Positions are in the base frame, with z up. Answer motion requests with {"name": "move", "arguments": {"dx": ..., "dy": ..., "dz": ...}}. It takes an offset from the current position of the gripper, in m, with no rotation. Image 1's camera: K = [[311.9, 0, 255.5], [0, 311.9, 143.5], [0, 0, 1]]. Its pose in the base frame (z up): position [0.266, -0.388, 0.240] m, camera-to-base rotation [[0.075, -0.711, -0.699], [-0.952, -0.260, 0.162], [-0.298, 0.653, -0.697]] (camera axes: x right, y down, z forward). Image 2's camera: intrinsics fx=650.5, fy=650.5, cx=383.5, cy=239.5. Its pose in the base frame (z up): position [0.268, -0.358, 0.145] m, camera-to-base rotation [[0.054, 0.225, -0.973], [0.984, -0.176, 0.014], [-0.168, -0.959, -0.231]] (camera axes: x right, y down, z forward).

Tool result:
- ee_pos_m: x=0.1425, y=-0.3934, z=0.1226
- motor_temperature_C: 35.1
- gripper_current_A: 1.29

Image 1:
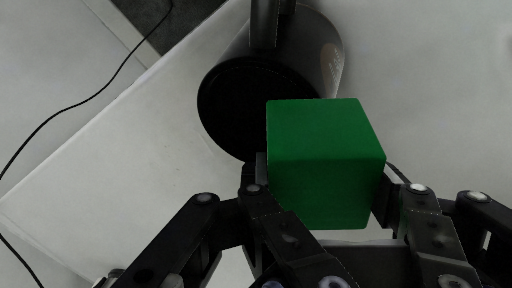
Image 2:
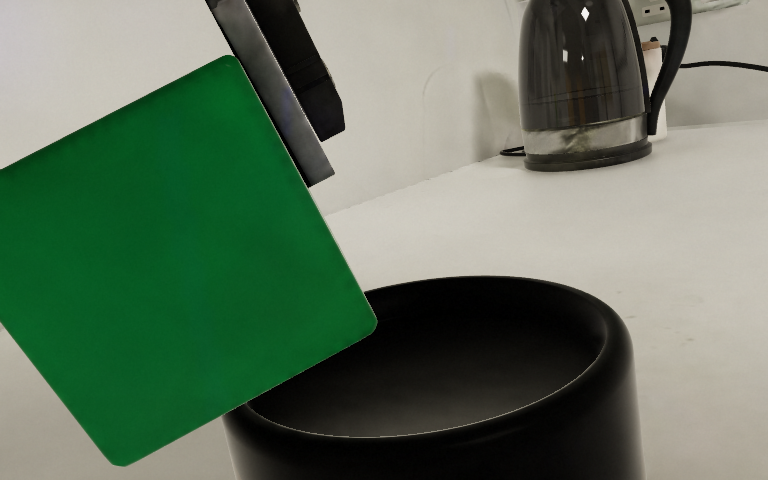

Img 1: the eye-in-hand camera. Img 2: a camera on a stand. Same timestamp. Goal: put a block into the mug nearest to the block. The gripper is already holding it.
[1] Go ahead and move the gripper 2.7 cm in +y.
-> {"name": "move", "arguments": {"dx": 0.0000, "dy": 0.0270, "dz": 0.0000}}
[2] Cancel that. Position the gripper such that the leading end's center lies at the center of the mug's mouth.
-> {"name": "move", "arguments": {"dx": -0.0086, "dy": 0.0337, "dz": -0.0089}}
